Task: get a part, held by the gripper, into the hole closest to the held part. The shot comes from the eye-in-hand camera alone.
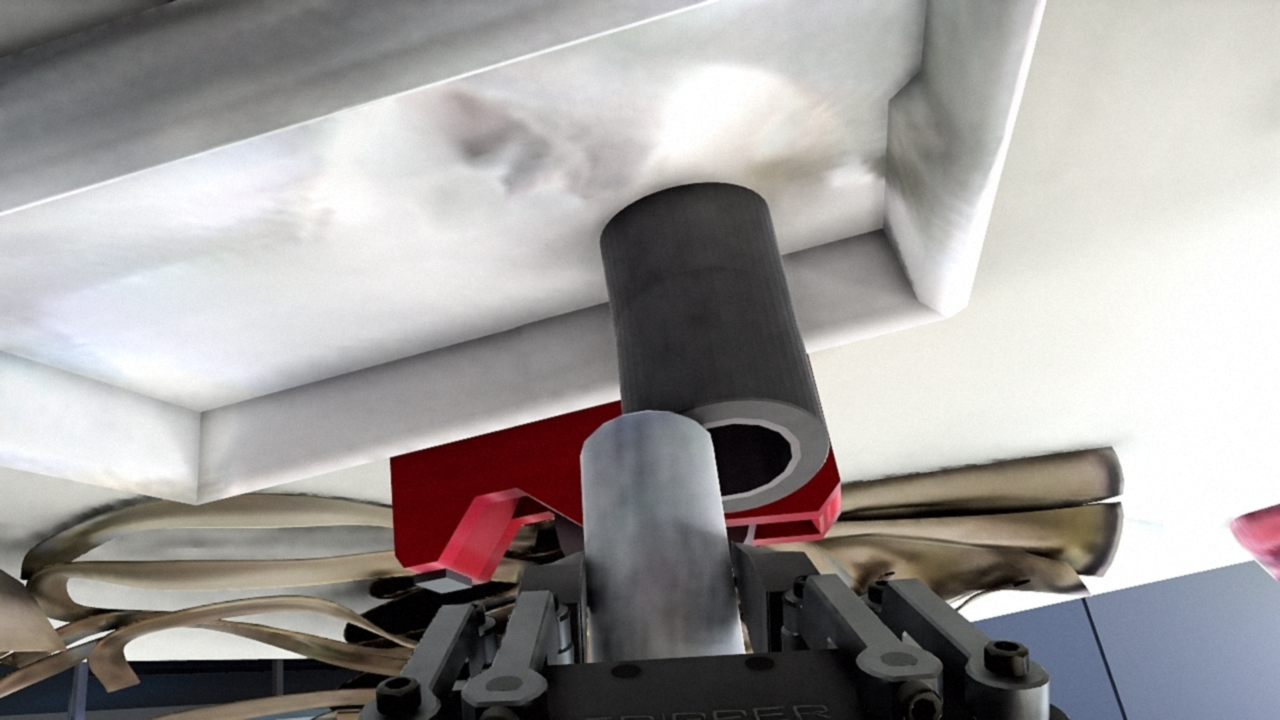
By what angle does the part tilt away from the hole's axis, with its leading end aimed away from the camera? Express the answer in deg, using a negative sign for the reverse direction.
-1
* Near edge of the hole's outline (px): (725, 424)
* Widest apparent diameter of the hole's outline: 128 px
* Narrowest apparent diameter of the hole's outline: 70 px
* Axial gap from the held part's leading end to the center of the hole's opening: 2.3 mm
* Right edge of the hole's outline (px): (792, 453)
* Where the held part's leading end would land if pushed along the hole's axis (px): (645, 437)

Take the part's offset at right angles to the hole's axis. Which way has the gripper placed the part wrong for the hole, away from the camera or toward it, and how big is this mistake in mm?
Toward the camera, 17.6 mm.
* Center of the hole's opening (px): (728, 461)
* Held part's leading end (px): (646, 444)
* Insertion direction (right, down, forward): [-0.08, -0.76, 0.64]
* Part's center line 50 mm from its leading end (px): (664, 620)
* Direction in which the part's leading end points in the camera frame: [-0.08, -0.78, 0.62]
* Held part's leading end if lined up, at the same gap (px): (729, 468)
